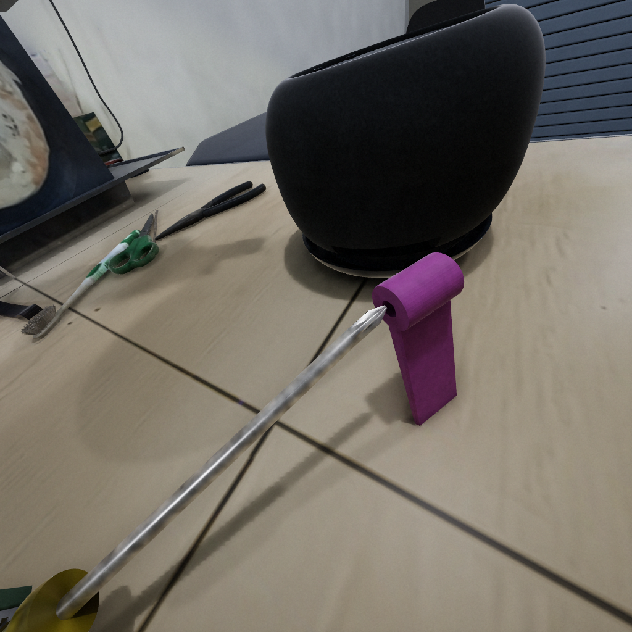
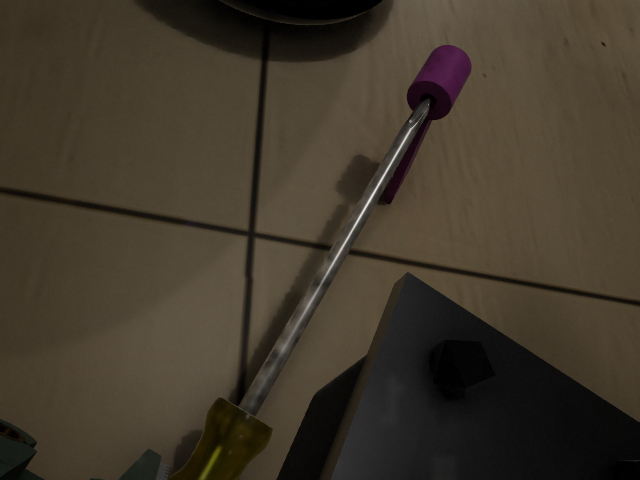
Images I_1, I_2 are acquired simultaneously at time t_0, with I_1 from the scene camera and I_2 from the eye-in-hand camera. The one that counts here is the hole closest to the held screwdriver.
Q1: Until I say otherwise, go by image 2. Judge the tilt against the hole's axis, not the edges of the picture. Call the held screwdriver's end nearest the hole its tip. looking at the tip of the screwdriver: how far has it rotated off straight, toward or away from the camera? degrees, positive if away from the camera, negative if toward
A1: -14.5°
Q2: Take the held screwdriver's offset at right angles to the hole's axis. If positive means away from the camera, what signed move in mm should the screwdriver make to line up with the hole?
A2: +1.6 mm
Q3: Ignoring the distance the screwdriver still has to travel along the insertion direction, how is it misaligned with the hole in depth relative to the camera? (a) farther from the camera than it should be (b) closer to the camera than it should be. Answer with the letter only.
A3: b
